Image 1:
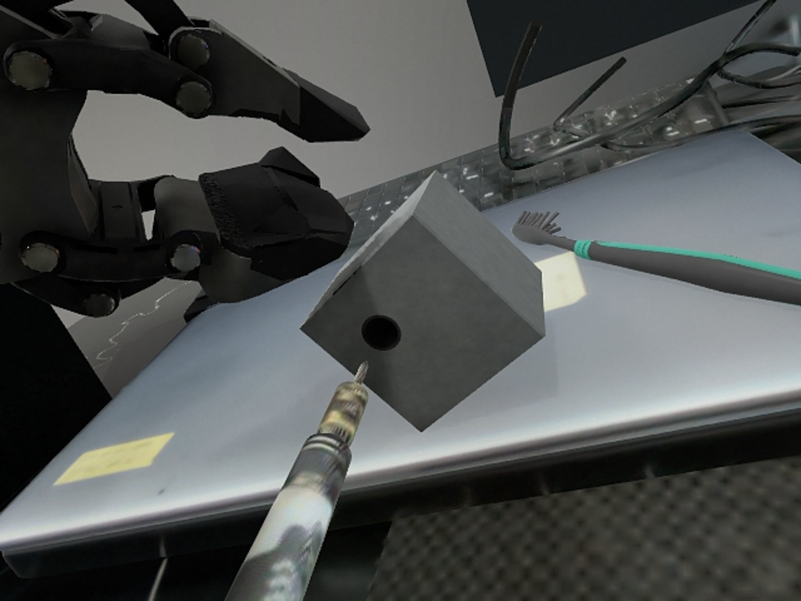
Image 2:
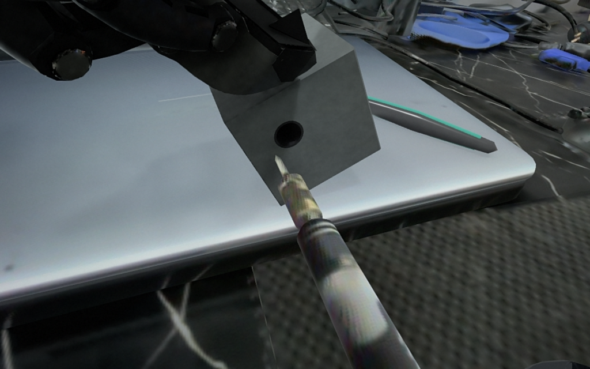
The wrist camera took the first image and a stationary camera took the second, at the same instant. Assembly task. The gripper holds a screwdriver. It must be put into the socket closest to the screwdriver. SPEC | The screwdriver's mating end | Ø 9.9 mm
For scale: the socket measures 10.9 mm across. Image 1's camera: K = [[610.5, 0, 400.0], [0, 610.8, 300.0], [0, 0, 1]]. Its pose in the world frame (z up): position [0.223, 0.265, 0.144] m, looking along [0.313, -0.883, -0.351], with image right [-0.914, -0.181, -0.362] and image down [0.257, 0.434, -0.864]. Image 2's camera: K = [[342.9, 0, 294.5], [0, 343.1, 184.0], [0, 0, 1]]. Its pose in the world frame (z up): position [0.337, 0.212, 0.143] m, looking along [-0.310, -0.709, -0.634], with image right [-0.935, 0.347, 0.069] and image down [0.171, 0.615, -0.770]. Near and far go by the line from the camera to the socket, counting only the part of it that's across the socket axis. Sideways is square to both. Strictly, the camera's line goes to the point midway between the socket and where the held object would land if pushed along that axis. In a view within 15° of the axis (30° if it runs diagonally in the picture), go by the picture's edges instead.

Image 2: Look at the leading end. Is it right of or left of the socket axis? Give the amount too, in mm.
left, 9 mm
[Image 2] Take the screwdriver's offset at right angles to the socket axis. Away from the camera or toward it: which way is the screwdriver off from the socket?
away
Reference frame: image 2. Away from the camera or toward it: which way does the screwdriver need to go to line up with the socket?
toward
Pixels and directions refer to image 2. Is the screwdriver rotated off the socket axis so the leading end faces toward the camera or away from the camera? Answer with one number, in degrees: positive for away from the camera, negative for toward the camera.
-1
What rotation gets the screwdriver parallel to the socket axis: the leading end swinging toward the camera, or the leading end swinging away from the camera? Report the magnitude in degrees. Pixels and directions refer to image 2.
away, 1°
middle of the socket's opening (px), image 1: (381, 332)
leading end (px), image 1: (366, 360)
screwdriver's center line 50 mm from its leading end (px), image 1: (320, 468)
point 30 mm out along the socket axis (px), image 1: (358, 385)
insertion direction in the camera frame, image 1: [0.18, -0.43, 0.88]
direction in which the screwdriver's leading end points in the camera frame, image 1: [0.18, -0.46, 0.87]
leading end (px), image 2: (275, 155)
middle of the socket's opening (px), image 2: (288, 134)
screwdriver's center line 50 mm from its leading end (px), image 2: (323, 247)
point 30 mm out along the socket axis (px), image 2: (317, 178)
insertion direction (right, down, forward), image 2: [-0.35, -0.61, 0.71]
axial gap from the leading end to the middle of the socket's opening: 4 mm
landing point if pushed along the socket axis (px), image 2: (272, 149)
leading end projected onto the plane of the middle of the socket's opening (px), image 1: (369, 354)
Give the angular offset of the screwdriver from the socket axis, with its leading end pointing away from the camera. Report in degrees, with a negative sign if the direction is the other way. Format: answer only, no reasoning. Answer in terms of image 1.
-1
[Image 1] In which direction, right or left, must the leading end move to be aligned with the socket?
right
